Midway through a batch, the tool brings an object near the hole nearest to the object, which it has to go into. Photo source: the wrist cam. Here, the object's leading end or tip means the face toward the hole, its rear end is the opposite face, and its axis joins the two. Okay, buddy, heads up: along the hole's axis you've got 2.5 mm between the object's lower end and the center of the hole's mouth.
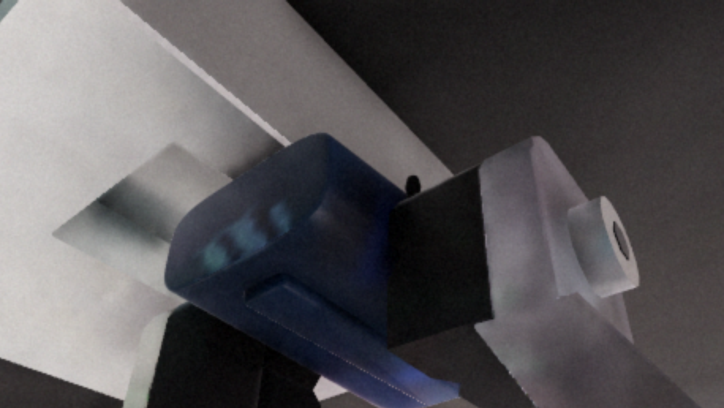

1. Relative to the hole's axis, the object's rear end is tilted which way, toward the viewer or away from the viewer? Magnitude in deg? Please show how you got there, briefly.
If it were straight, the object would be seen about 53° from end-on
It's seen about 55° from end-on
Its rear end leans 55 - 53 = 2° away from the viewer, so its leading end points toward the viewer
Final answer: Away, 2 degrees
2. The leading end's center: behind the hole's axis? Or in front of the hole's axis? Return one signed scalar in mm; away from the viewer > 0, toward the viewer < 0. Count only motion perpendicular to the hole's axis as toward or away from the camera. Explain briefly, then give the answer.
Leading end at [368, 250], hole at [242, 269]
Gap along the axis ≈ 2.5 mm
Pushed straight in, it lands at [367, 234]
Its miss has a component of 43.8 px toward the viewer
Scale that way ≈ 4.64 px/mm
Offset = 43.8 / 4.64 = 9.4 mm
Final answer: -9.4
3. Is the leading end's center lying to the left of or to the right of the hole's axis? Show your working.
Leading end at [368, 250], hole at [242, 269]
Gap along the axis ≈ 2.5 mm
Pushed straight in, it lands at [367, 234]
Its miss has a component of 123.1 px to the right
Scale that way ≈ 7.9 px/mm
Offset = 123.1 / 7.9 = 15.6 mm
Final answer: Right
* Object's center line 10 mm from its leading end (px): [367, 323]
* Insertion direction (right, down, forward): [-0.01, -0.83, 0.55]
